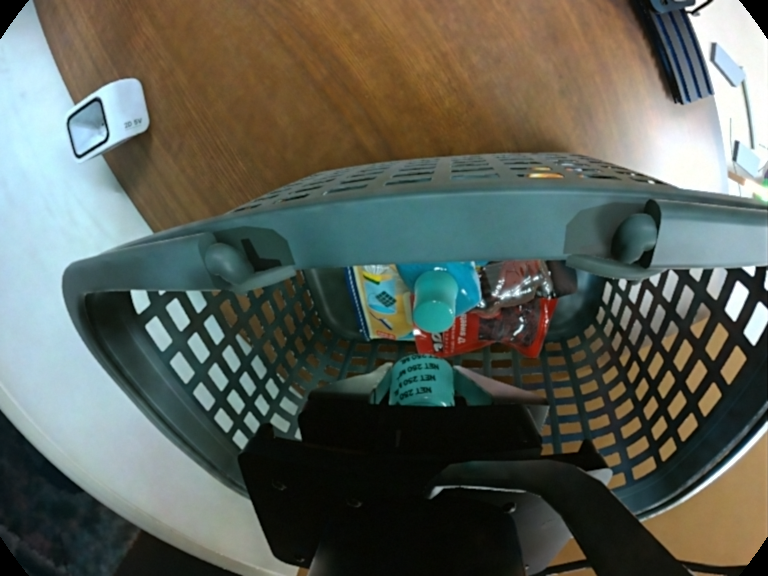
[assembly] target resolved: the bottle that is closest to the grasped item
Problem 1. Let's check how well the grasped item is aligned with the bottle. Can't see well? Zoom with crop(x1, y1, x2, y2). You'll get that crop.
crop(330, 270, 490, 430)
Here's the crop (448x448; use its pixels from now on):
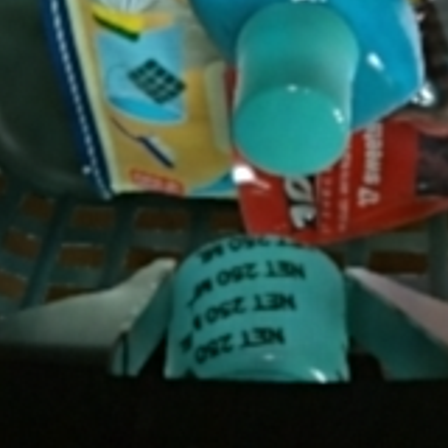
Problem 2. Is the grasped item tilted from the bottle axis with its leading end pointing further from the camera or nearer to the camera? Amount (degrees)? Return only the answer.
1 deg further
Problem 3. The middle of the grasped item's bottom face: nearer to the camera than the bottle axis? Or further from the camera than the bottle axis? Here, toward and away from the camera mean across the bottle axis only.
Further
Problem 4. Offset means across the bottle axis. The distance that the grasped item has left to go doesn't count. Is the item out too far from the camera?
Yes
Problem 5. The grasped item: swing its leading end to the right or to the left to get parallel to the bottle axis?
Right
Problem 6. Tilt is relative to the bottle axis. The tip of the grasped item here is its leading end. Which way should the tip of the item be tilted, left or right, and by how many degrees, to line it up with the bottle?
Right, 5 degrees
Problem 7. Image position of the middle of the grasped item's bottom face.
[257, 289]
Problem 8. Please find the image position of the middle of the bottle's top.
[289, 135]
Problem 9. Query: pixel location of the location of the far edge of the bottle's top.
[284, 178]
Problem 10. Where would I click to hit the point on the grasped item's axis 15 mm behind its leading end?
[257, 351]
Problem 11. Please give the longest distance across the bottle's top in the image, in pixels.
118
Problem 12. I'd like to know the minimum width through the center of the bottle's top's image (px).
90
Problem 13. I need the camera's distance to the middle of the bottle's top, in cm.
18.0 cm
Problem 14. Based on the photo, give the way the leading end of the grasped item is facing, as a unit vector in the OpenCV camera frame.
[0.09, -0.56, 0.82]
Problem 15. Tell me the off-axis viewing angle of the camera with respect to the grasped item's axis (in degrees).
50
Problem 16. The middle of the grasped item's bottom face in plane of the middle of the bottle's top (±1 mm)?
No
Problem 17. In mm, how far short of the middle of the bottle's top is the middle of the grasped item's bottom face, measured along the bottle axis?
27.5 mm
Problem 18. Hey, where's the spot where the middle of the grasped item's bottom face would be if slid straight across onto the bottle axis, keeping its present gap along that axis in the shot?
[279, 232]
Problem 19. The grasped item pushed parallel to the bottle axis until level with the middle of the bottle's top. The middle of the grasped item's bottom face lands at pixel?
[270, 192]
